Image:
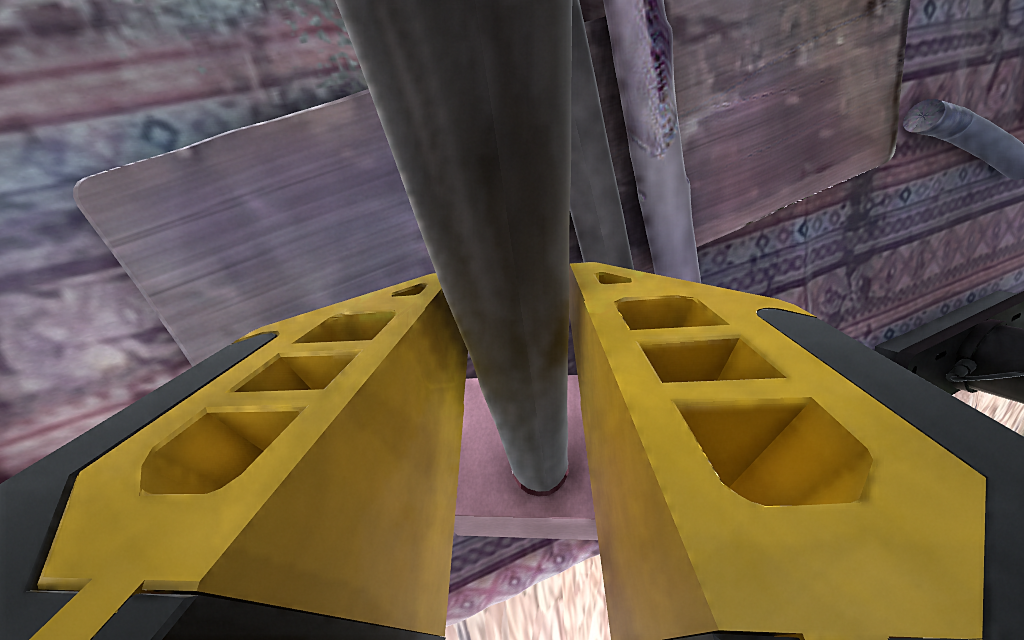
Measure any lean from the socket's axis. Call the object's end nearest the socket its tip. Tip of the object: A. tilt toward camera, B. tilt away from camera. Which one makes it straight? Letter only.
A
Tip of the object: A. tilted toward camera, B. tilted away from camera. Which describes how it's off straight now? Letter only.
B
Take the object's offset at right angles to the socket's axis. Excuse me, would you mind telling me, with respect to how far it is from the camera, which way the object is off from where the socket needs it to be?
Too near the camera
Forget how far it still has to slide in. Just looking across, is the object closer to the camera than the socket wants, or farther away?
closer
